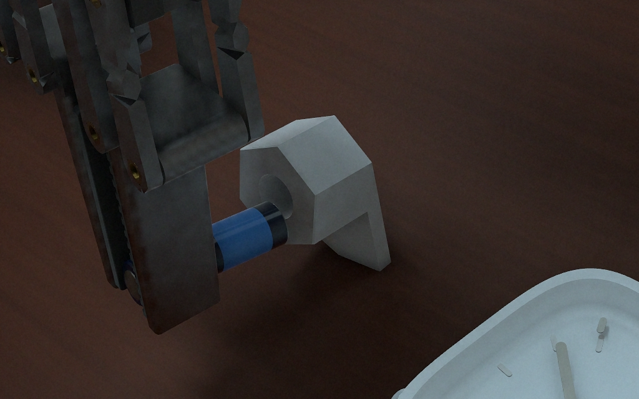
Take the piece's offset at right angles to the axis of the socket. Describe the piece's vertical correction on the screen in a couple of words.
Move it up
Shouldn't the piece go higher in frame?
Yes
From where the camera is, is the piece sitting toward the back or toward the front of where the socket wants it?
front
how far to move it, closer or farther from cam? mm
farther, 7 mm
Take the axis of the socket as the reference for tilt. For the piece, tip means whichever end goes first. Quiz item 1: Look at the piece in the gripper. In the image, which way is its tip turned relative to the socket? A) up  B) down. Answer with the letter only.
B
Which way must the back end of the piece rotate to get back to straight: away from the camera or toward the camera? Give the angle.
Toward the camera, 8°
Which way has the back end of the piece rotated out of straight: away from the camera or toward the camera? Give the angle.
Away from the camera, 8°
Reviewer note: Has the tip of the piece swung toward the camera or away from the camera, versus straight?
The tip has swung 8° toward the camera.
